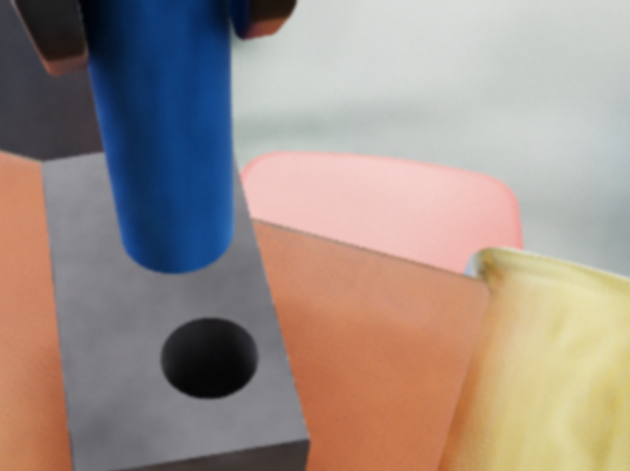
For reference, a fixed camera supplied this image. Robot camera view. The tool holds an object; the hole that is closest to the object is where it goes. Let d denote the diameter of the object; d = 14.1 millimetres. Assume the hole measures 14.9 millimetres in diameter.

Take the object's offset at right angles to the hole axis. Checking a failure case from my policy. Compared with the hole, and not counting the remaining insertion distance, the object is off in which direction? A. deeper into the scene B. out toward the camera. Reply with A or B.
A
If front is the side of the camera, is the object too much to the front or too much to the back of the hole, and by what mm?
Too much to the back, 1.2 mm.
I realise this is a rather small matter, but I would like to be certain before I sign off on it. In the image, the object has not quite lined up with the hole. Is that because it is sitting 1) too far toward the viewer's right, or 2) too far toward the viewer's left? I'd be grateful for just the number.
2
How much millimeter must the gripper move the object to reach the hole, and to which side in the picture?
3.2 mm to the right
